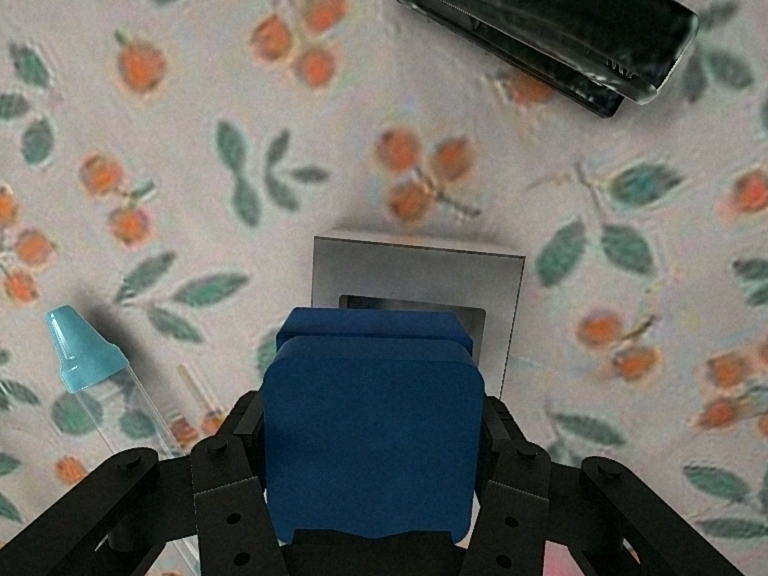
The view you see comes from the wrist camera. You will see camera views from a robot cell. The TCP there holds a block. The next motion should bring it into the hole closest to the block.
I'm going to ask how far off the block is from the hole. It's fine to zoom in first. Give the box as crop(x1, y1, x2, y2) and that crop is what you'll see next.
crop(260, 200, 610, 550)
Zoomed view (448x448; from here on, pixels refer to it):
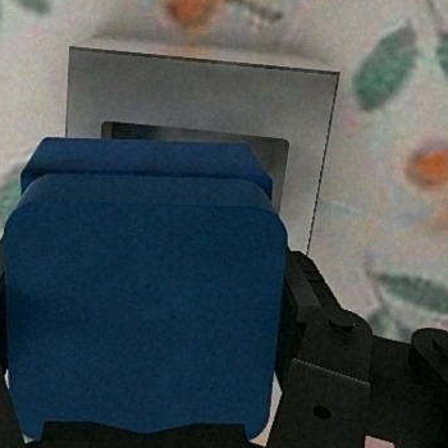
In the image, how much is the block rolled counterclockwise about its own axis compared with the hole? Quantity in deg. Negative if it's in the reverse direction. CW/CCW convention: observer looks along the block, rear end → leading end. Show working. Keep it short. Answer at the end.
Across its leading end, its midline runs from (43,230) to (243,236)
Matched to the hole, that would run from (43,226) to (242,240)
So it's rolled about 3° counterclockwise
So: 3
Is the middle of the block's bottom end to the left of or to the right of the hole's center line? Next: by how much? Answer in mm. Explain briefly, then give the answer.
Leading end at (143,233), hole at (186,215)
Gap along the axis ≈ 21.3 mm
Pushed straight in, it lands at (148,206)
Its miss has a component of 38.2 px left
Scale that way ≈ 2.76 px/mm
Offset = 38.2 / 2.76 = 13.8 mm
So: left, 13.8 mm
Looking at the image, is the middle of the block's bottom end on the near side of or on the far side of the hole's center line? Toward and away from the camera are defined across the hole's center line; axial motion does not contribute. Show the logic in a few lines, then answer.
Leading end at (143,233), hole at (186,215)
Gap along the axis ≈ 21.3 mm
Pushed straight in, it lands at (148,206)
Its miss has a component of 5.7 px to the near side
Scale that way ≈ 2.55 px/mm
Offset = 5.7 / 2.55 = 2.2 mm
So: near side
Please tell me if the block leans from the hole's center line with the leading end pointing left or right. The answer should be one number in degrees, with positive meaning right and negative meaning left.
-4
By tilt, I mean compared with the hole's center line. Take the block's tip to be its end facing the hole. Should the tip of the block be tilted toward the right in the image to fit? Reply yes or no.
yes
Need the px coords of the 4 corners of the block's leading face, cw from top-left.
(42,135), (250,142), (235,322), (45,318)
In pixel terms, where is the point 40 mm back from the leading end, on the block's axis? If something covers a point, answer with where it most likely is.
(142,308)
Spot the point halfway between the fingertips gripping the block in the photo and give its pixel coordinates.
(144,261)
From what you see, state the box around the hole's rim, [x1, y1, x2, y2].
[91, 119, 291, 304]
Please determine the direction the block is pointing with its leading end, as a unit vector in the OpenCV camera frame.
[-0.02, -0.22, 0.97]
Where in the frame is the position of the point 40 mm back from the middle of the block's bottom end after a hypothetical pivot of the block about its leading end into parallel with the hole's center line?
(130,309)
